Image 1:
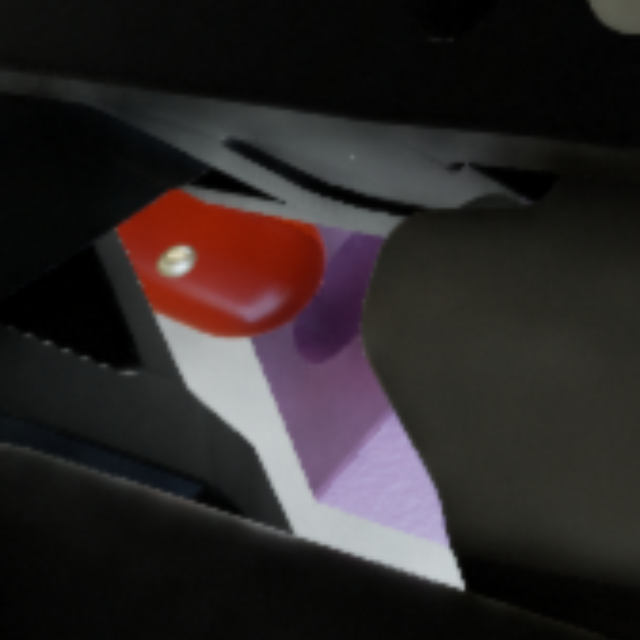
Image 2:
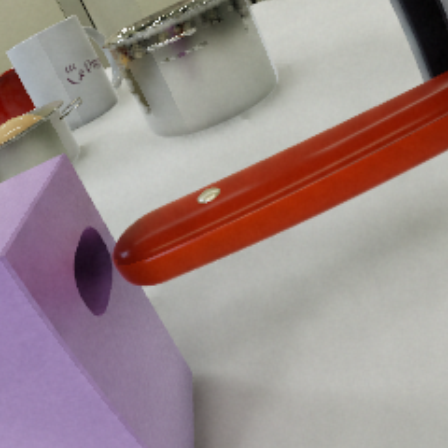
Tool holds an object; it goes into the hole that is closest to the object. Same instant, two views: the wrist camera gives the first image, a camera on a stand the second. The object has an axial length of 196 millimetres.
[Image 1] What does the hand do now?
Tilt the object's back end 4° further from the camera, pivoting on its leading end. Shift the object 3 mm toward the top of the picture and 4 mm nearer to the camera. Then guide it straight in.
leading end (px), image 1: (304,292)
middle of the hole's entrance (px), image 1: (352,285)
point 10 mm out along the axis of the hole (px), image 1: (281,254)
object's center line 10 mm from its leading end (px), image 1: (236,262)
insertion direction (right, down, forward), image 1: [0.76, 0.41, 0.51]
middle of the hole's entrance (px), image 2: (94,268)
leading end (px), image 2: (117,261)
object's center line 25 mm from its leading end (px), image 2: (248,207)
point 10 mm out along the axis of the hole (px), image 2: (148,248)
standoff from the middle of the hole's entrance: 2 mm
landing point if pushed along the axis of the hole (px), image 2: (105,265)
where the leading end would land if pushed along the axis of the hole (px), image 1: (320,299)

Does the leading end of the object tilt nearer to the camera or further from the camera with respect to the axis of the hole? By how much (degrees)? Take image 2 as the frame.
4° further
